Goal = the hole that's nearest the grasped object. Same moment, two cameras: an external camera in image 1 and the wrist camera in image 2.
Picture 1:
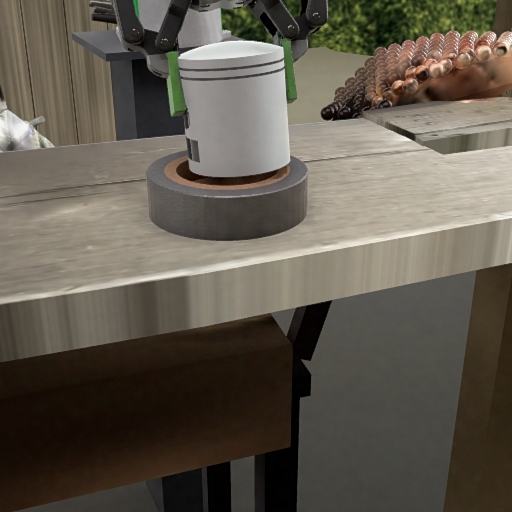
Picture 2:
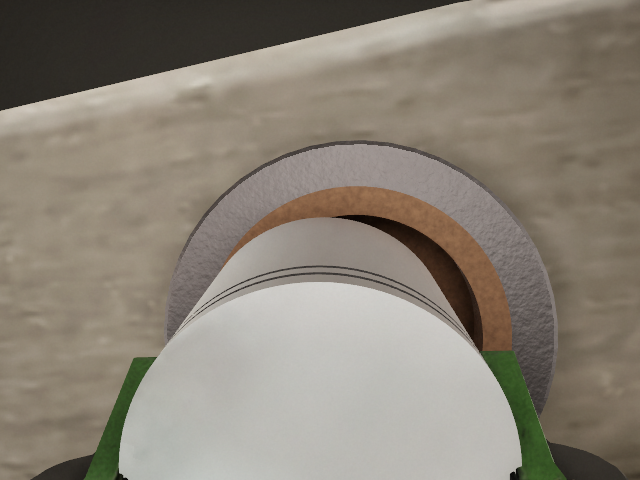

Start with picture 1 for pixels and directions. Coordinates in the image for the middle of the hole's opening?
[227, 168]
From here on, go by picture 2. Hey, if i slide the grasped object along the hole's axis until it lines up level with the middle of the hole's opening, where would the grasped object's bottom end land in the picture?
[325, 337]
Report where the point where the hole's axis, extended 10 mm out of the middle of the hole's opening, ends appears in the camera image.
[355, 348]
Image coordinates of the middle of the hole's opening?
[356, 339]
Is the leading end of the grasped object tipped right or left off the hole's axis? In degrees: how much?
Left, 4°
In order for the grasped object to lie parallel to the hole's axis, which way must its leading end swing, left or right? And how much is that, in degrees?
Right, 4°
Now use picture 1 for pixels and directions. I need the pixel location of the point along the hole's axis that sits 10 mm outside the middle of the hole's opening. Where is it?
[227, 154]
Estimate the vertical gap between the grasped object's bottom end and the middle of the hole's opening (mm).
3 mm
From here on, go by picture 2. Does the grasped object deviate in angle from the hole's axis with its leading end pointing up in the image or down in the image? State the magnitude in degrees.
Up, 4°
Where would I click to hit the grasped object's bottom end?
[324, 340]
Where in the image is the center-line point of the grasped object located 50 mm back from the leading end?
[321, 418]
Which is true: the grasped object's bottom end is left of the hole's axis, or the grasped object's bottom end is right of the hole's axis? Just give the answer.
Left
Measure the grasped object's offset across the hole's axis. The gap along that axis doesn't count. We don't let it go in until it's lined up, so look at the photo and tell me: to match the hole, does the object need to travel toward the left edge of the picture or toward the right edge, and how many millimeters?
Toward the right edge, 9 mm
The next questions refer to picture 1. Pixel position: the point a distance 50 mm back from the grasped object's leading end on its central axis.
[233, 89]
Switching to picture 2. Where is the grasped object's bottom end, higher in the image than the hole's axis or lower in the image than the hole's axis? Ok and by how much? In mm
0 mm
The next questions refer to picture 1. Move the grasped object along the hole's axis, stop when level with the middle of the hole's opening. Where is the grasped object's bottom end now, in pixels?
[239, 168]
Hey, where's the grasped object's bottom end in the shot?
[239, 163]
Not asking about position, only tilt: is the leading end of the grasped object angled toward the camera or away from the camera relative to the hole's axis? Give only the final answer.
Toward
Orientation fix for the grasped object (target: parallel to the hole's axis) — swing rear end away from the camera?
No
